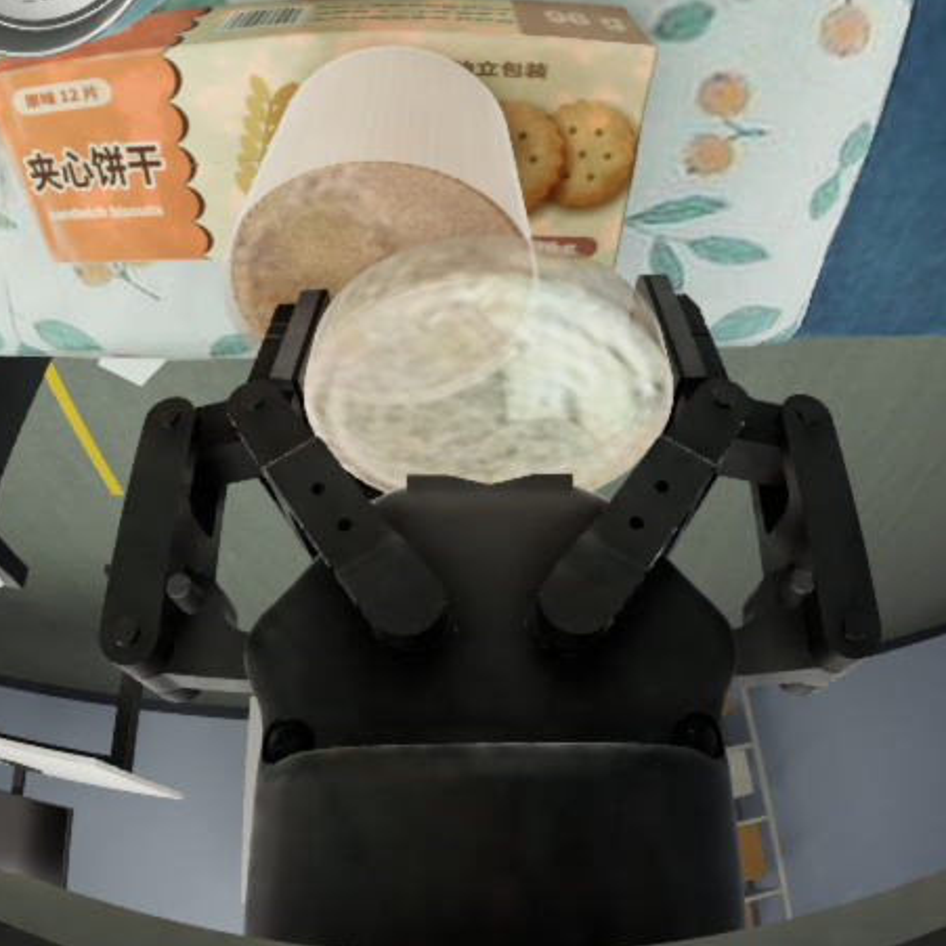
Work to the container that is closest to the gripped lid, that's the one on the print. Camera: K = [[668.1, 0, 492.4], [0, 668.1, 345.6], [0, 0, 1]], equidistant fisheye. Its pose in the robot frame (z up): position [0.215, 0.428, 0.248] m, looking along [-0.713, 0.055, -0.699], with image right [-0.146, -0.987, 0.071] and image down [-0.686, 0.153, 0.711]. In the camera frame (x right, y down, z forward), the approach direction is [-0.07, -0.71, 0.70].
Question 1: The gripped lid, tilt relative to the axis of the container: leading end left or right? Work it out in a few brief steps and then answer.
Leading end at (488, 379)
10 mm back along its center line: (488, 413)
If it were straight, that would be at (491, 413)
The difference has a component of 2.7 px left
At about 4.54 px/mm, that's 2.7 / 4.54 = 0.6 mm
Its rear end leans asin(0.6 / 10) = 3° that way, so its leading end points right
So: Right
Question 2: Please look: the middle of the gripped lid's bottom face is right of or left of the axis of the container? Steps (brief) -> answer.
Leading end at (488, 379), container at (379, 295)
Gap along the axis ≈ 21.4 mm
Pushed straight on, it lands at (482, 316)
Its miss has a component of 103.3 px right
Scale that way ≈ 4.05 px/mm
Offset = 103.3 / 4.05 = 25.5 mm
So: Right
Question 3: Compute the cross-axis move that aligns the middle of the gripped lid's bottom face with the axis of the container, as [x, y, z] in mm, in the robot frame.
[12.3, 23.5, 0.0]
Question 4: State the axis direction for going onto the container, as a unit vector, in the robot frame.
[0.00, 0.00, -1.00]
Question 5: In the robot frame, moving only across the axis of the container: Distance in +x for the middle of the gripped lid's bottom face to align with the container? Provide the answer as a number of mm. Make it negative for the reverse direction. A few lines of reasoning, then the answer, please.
Move right ≈ -25.5 mm, along [-0.20, -0.98, 0.00]
Move away from the camera ≈ -7.3 mm, along [-0.98, 0.20, 0.00]
x: -25.5 × -0.2 + -7.3 × -0.98 = 12.3 mm
So: +12.3
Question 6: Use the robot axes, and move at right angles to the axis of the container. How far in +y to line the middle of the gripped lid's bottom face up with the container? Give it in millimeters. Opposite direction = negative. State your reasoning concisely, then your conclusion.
Move right ≈ -25.5 mm, along [-0.20, -0.98, 0.00]
Move away from the camera ≈ -7.3 mm, along [-0.98, 0.20, 0.00]
y: -25.5 × -0.98 + -7.3 × 0.2 = 23.5 mm
So: +23.5
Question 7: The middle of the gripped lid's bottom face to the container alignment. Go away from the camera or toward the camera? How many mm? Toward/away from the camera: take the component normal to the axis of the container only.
Toward, 7.3 mm
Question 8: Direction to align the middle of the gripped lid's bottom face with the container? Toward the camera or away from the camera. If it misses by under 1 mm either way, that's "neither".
Toward
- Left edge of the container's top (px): (232, 298)
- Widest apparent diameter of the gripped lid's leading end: 352 px
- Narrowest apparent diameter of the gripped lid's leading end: 240 px
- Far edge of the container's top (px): (387, 395)
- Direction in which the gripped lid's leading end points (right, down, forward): [-0.01, -0.71, 0.70]
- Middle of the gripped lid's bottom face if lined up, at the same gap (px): (374, 359)
